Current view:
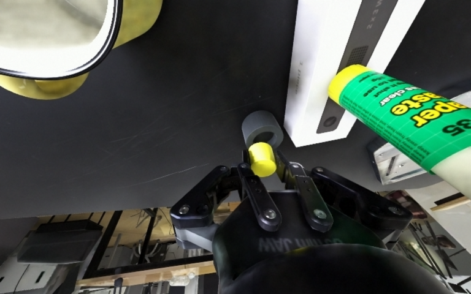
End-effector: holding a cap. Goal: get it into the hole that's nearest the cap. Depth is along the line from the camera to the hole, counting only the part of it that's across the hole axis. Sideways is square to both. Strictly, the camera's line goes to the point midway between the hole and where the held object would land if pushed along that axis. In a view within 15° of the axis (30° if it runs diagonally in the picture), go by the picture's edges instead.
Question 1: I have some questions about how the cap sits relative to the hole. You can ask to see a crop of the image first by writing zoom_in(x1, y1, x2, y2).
zoom_in(200, 100, 300, 200)
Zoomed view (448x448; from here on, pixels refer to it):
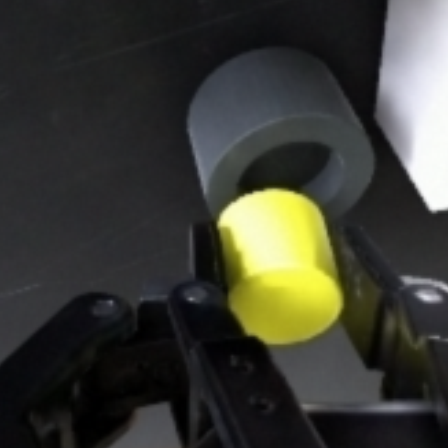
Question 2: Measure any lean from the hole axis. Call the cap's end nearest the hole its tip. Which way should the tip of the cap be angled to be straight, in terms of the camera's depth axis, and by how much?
Toward the camera, 8°
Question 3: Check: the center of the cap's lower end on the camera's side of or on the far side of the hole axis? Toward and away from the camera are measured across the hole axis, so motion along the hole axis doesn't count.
Far side
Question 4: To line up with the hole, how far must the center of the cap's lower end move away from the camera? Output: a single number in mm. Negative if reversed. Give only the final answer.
-4.4
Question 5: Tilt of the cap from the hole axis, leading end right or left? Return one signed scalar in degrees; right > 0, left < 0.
5
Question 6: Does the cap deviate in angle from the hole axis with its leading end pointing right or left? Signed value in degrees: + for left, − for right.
-5
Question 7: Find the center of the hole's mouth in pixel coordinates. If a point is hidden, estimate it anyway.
(290, 183)
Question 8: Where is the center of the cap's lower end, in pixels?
(269, 231)
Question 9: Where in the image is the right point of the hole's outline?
(344, 164)
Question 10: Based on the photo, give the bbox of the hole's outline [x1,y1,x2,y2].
[236, 141, 344, 221]
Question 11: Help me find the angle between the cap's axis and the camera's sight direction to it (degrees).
43 degrees
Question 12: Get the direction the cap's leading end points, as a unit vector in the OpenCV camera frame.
[0.02, -0.64, 0.77]
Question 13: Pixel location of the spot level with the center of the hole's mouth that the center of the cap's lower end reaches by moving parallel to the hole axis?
(260, 205)
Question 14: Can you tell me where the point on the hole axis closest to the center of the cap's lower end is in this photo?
(300, 209)
